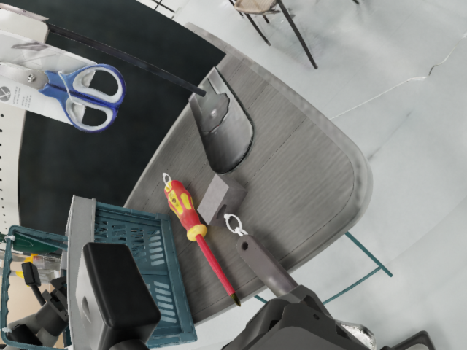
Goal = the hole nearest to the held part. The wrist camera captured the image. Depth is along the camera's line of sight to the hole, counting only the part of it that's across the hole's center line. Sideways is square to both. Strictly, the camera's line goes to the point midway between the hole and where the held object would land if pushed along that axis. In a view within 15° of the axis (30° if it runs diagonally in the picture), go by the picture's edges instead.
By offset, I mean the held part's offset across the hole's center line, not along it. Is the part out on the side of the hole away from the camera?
Yes
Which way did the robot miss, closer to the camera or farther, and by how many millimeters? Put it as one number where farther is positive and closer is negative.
+5.5 mm
